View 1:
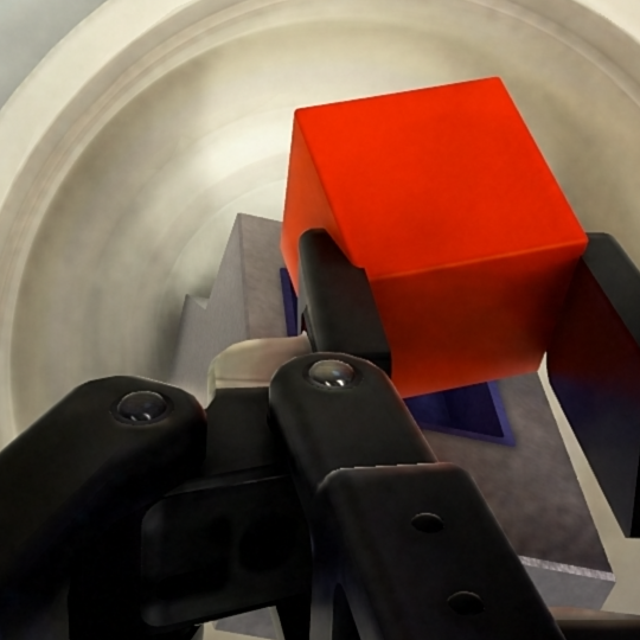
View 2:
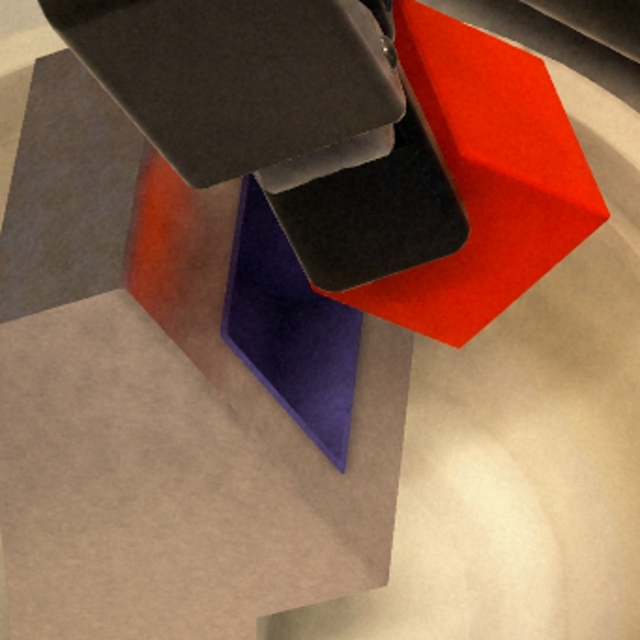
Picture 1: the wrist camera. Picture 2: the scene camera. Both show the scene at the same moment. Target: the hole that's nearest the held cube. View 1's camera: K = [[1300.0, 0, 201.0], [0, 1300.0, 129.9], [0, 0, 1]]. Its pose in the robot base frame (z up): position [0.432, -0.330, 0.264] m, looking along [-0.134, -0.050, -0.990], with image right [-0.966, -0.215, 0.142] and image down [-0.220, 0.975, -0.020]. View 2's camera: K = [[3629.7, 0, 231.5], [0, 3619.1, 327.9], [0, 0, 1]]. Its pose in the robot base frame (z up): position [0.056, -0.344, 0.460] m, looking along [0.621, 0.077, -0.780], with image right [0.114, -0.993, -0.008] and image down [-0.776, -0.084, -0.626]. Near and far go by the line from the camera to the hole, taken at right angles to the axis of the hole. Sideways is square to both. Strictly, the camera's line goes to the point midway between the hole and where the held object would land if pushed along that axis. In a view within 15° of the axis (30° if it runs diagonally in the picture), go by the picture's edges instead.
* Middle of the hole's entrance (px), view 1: (390, 351)
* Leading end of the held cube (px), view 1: (404, 305)
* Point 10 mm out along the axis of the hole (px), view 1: (412, 299)
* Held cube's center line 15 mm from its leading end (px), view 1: (418, 239)
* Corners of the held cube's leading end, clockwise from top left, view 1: (278, 244), (463, 212), (541, 371), (337, 412)
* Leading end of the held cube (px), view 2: (356, 239)
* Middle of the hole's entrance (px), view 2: (295, 312)
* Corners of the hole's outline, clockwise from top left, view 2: (251, 163), (360, 293), (340, 462), (226, 333)
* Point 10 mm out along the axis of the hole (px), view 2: (358, 294)
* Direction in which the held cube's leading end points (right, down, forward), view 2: [-0.66, 0.59, 0.47]
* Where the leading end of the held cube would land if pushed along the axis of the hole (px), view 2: (273, 264)
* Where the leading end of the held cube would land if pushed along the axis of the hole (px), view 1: (375, 376)
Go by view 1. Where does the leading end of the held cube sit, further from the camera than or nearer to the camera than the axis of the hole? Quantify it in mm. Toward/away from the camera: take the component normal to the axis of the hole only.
7.7 mm nearer
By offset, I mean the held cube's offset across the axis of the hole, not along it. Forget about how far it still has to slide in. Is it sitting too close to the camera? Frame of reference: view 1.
Yes
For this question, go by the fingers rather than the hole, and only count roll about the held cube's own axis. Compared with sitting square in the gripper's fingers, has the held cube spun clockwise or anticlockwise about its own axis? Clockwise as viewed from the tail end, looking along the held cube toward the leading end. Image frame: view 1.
Anticlockwise
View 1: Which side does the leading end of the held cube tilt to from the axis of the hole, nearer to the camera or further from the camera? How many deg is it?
22° further
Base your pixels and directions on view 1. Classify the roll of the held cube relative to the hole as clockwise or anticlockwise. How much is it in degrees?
15° anticlockwise
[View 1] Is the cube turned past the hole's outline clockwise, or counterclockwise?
counterclockwise
